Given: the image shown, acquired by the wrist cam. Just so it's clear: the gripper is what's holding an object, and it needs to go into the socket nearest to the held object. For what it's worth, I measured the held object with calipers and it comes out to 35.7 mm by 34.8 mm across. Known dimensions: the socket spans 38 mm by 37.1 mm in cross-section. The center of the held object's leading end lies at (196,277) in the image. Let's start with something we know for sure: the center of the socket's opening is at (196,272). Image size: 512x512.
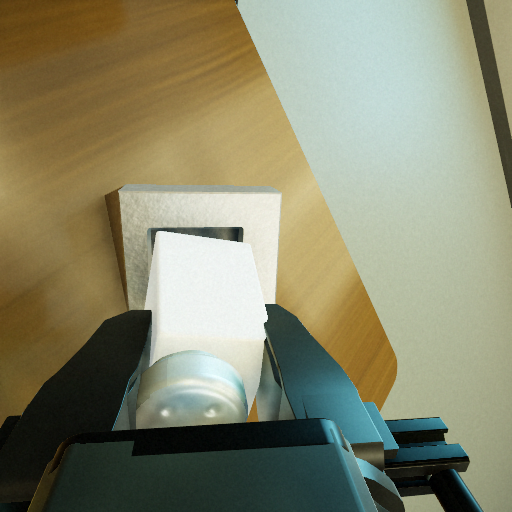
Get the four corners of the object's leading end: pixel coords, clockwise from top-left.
(154,229), (250,242), (232,317), (144,310)
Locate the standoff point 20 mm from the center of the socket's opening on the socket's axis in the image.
(197,292)
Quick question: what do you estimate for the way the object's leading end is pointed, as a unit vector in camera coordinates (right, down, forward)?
[-0.18, -0.44, 0.88]
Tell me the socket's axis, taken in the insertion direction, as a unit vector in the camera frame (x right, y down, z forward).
[-0.18, -0.31, 0.93]
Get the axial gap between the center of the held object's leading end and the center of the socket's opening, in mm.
5.8 mm
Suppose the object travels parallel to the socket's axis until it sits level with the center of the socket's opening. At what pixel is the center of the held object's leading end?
(196,271)
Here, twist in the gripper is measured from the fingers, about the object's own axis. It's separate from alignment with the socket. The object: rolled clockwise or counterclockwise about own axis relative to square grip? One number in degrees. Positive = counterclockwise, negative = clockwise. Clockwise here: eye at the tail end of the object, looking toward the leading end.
-9
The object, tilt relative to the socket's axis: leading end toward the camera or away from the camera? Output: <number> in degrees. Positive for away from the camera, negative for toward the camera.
-8
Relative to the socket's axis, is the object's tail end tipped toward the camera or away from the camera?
Away
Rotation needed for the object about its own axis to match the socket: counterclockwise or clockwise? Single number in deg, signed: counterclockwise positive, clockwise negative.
10
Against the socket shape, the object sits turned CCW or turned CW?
CW
